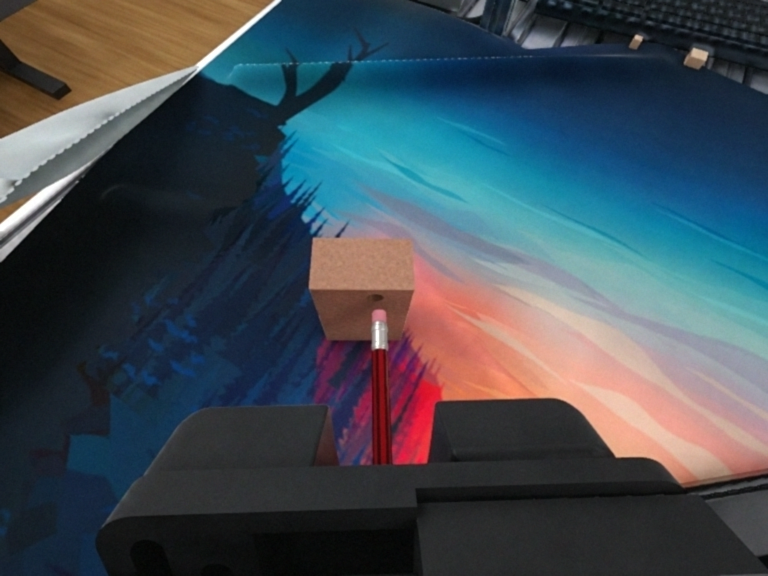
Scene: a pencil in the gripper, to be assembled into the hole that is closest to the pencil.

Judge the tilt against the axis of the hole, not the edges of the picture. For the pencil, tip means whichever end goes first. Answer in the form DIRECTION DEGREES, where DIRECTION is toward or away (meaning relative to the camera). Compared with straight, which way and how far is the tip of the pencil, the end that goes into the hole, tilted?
away 7

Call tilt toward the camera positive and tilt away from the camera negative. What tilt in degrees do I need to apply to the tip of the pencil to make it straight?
+7°

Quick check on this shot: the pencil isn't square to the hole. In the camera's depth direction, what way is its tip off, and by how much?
Away from the camera, 7°

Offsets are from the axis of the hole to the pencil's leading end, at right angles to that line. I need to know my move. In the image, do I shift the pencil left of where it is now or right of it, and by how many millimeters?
Left of it, 2 mm
